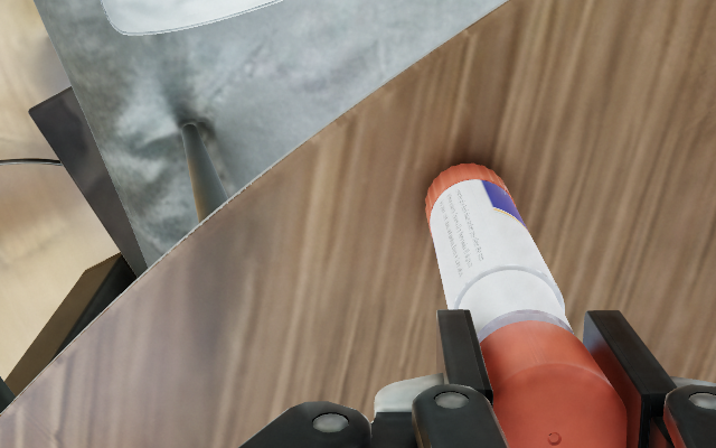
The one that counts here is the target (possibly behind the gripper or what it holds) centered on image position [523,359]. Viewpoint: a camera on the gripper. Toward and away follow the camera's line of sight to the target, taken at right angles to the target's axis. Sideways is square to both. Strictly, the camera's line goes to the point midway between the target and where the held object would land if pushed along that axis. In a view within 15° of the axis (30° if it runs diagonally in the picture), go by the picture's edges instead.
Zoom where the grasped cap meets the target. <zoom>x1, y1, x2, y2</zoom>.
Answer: <zoom>400, 238, 610, 448</zoom>
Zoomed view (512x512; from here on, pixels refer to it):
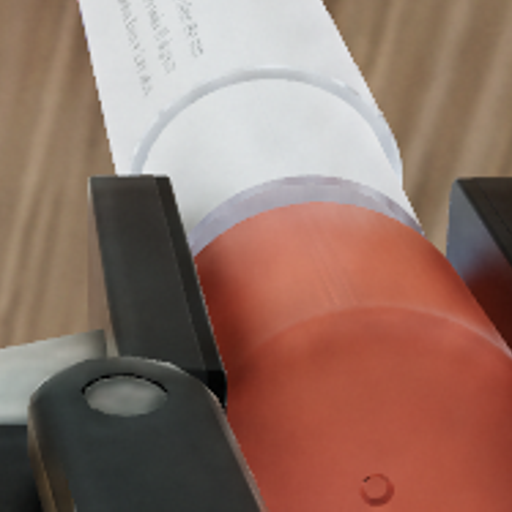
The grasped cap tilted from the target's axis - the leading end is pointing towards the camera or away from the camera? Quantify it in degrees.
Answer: Away, 11.1°
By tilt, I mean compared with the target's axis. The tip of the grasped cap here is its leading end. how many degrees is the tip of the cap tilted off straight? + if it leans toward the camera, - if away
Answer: -11.1°
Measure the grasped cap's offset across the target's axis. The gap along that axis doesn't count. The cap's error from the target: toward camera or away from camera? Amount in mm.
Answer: Away from camera, 2.9 mm.
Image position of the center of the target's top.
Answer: [301, 296]
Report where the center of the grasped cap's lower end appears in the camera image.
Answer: [316, 355]
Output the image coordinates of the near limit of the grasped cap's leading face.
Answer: [262, 211]
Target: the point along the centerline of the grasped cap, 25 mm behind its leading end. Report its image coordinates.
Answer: [374, 485]
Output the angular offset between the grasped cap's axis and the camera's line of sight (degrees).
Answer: 22.9°
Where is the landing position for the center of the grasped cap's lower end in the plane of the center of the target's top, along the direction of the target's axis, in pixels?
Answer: [305, 326]
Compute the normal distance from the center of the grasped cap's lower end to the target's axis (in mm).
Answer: 2.9 mm
